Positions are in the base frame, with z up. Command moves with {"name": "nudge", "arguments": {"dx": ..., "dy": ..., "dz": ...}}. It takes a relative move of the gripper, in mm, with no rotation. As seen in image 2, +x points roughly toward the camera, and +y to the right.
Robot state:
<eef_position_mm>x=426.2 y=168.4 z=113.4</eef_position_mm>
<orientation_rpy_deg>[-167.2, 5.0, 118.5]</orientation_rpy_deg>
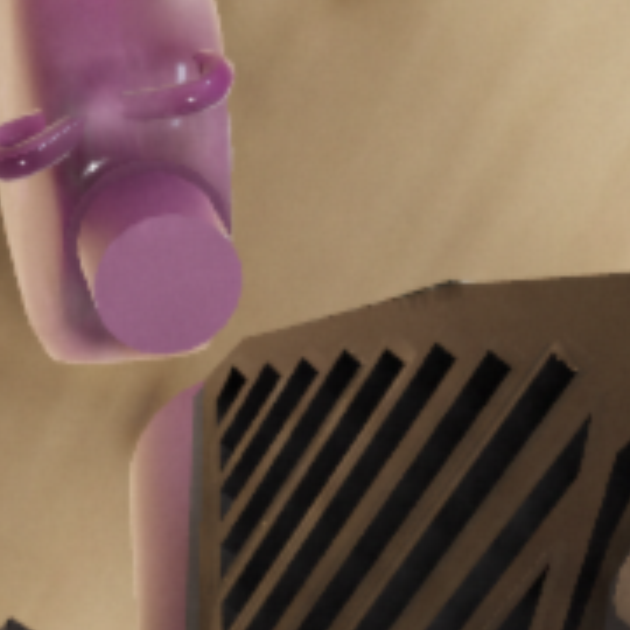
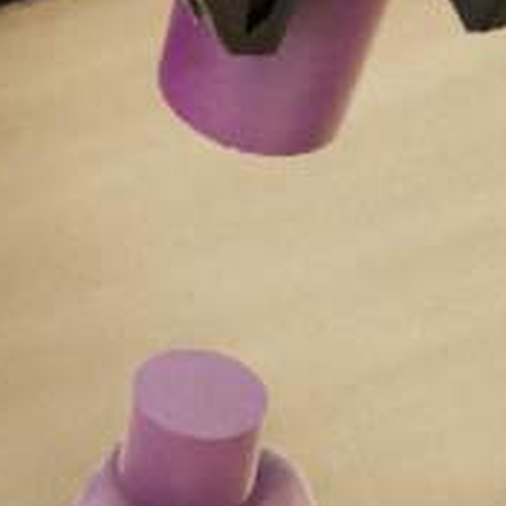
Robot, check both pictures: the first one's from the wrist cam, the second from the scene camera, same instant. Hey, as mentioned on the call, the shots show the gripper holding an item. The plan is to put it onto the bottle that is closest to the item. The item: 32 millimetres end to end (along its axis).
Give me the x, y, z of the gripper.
x=426.2 y=168.4 z=113.4

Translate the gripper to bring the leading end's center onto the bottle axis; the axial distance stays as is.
{"name": "nudge", "arguments": {"dx": -1.6, "dy": 0.3, "dz": 0.0}}
